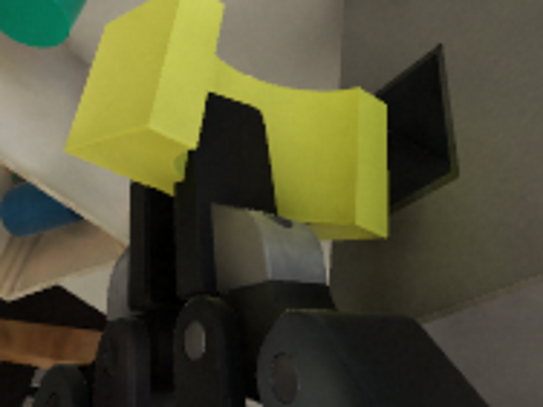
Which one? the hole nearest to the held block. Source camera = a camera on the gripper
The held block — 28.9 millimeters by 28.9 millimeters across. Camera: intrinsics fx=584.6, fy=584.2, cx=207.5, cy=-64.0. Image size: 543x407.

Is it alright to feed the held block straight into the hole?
No. Swing the held block's back end 17.7 degrees to the far side, pivoting on its leading end. Roll it 10.9 degrees counterclockwise, as seen from its back end. Move the held block 1.40 cm toward the top of the picture and 0.16 cm to the far side. Then guide it straight in.
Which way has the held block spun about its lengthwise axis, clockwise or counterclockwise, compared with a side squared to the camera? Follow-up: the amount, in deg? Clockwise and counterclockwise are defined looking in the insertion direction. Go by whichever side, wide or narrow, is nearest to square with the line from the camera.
counterclockwise, 26.0 degrees
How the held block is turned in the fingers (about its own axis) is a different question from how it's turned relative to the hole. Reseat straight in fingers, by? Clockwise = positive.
-10.6°
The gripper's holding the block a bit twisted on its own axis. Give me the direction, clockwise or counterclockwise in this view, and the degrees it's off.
Clockwise, 10.6°
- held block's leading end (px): (335, 173)
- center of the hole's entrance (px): (396, 137)
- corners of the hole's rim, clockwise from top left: (356, 113), (437, 52), (451, 171), (353, 226)
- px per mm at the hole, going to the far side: 2.3
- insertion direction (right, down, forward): [0.86, 0.49, 0.13]
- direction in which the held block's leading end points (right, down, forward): [0.76, 0.51, 0.42]
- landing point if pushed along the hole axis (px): (375, 195)
